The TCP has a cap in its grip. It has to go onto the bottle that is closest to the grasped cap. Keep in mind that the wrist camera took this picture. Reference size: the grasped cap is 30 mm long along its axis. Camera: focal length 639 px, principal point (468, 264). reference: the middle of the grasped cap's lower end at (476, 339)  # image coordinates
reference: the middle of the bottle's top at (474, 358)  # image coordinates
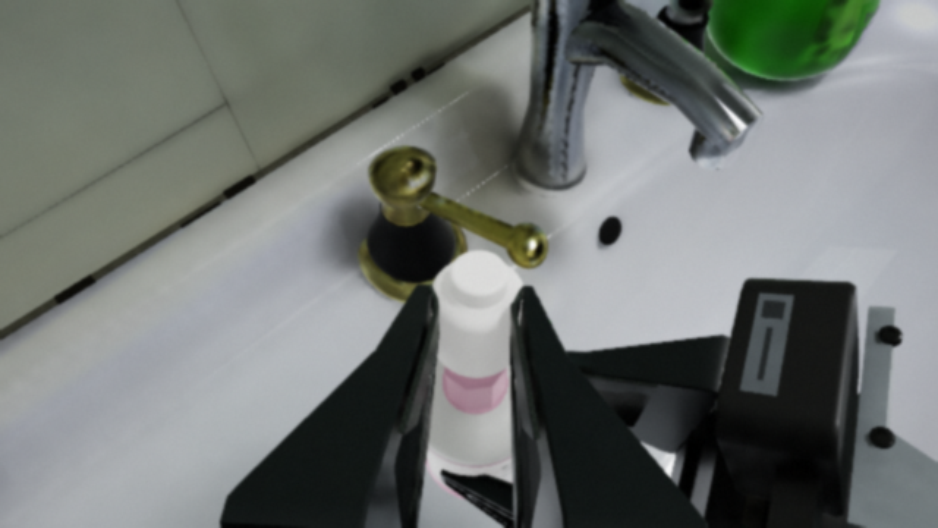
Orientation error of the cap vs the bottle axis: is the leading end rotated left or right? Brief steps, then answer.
Leading end at (476, 339)
20 mm back along its center line: (478, 295)
If it were straight, that would be at (475, 308)
The difference has a component of 2.8 px right
At about 4.05 px/mm, that's 2.8 / 4.05 = 0.7 mm
Its upper end leans asin(0.7 / 20) = 2° that way, so its leading end points left
Final answer: Left

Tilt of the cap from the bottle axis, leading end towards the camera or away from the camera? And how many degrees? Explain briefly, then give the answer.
If it were straight, the cap would be seen about 23° from end-on
It's seen about 33° from end-on
Its upper end leans 33 - 23 = 10° away from the camera, so its leading end points towards the camera
Final answer: 10° towards

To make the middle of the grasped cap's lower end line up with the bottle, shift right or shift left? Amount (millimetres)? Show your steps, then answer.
Leading end at (476, 339), bottle at (474, 358)
Gap along the axis ≈ 4.6 mm
Pushed straight on, it lands at (476, 346)
Its miss has a component of 2.2 px right
Scale that way ≈ 3.6 px/mm
Offset = 2.2 / 3.6 = 0.6 mm
Final answer: 0.6 mm left

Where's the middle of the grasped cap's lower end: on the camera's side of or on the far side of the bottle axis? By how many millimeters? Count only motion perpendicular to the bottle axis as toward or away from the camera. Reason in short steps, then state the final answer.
Leading end at (476, 339), bottle at (474, 358)
Gap along the axis ≈ 4.6 mm
Pushed straight on, it lands at (476, 346)
Its miss has a component of 12.6 px away from the camera
Scale that way ≈ 3.39 px/mm
Offset = 12.6 / 3.39 = 3.7 mm
Final answer: 3.7 mm to the far side
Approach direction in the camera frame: [0.02, 0.49, 0.87]
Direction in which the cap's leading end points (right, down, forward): [-0.01, 0.64, 0.76]
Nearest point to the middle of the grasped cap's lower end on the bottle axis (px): (474, 352)
